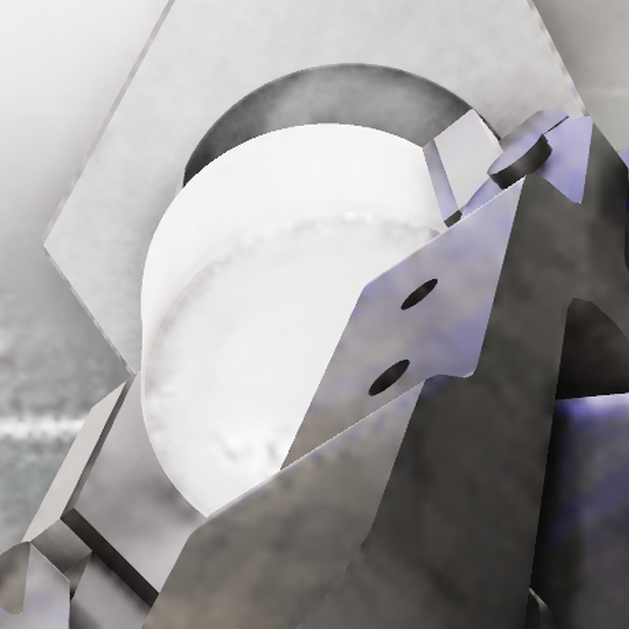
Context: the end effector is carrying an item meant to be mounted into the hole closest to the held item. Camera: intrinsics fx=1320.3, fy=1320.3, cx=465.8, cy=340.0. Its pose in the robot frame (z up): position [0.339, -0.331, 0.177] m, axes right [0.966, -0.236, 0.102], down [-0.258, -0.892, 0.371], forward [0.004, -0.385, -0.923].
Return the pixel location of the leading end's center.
(327, 297)
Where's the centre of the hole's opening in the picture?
(354, 246)
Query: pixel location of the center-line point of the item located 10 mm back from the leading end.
(334, 337)
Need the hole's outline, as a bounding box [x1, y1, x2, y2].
[169, 63, 533, 411]
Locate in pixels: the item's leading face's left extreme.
(142, 310)
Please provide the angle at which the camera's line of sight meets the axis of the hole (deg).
18°
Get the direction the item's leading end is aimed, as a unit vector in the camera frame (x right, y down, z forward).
[-0.16, -0.45, 0.88]
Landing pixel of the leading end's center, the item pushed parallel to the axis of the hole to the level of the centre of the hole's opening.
(327, 283)
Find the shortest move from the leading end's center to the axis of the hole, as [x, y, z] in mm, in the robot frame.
[4.2, 3.5, 0.0]
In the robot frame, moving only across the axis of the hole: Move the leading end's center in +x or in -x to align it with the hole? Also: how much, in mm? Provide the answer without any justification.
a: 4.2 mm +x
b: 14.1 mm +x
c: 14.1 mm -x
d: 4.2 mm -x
a
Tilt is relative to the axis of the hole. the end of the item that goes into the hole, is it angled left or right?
left
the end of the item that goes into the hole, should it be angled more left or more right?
right
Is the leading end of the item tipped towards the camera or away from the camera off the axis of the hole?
towards
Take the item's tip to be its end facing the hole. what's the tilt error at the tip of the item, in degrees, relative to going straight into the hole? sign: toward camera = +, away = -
+5°
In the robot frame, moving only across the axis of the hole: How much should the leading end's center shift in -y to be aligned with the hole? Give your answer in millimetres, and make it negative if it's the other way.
-3.5
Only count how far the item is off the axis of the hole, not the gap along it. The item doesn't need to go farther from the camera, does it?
No, it doesn't.
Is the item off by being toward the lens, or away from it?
Away from the lens, 4.3 mm.
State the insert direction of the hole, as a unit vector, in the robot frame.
[0.00, 0.00, -1.00]
